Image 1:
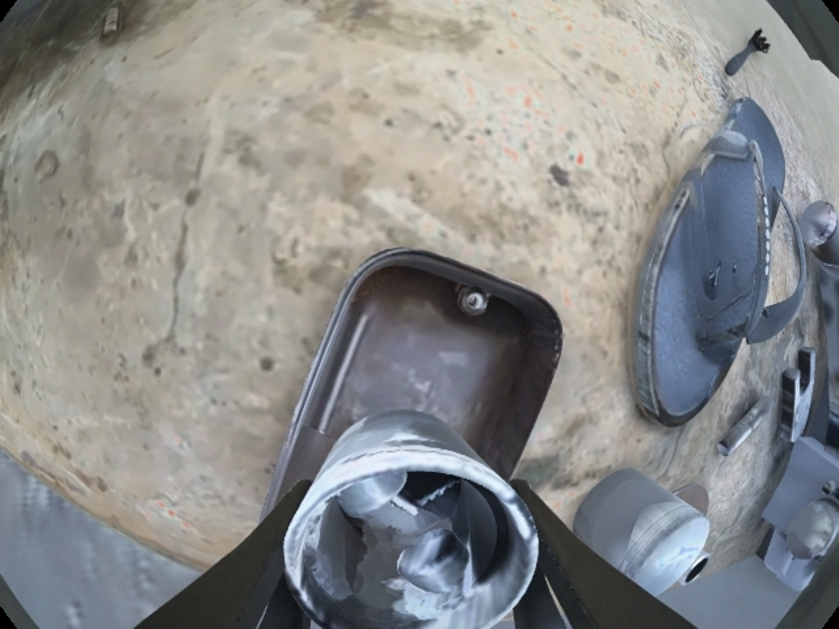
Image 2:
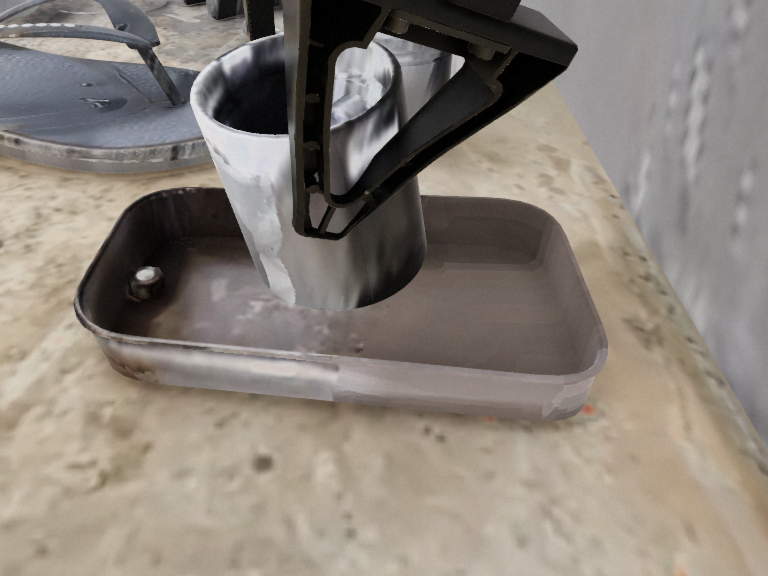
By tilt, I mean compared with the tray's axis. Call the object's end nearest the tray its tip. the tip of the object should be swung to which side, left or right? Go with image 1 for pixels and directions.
left
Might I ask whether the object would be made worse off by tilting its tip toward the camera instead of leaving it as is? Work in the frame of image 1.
No
